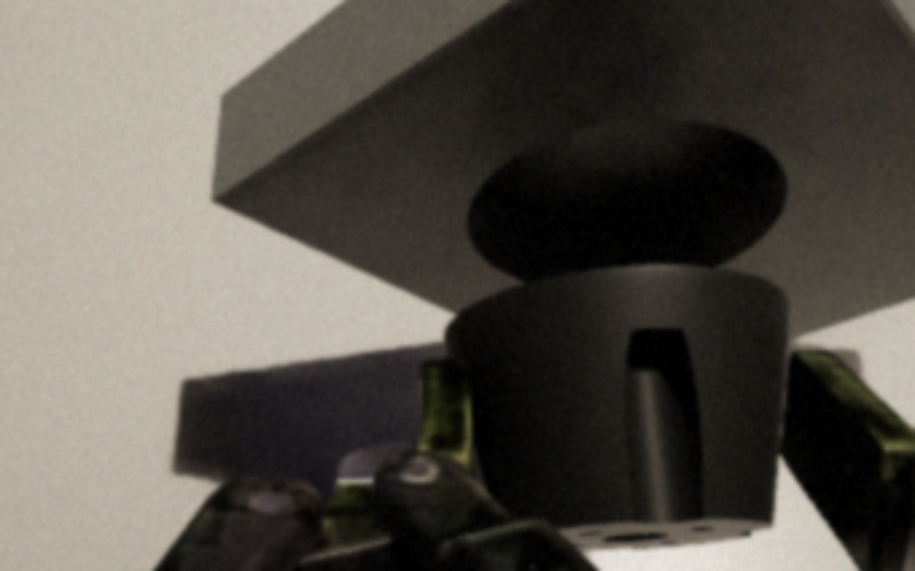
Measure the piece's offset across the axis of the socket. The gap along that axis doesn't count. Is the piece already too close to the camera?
Yes
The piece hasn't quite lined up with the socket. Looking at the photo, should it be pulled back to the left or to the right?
It should be pulled back to the right.
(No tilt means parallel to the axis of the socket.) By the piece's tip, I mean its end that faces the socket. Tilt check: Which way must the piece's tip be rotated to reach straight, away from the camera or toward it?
The tip must be rotated 7.5° away from the camera.
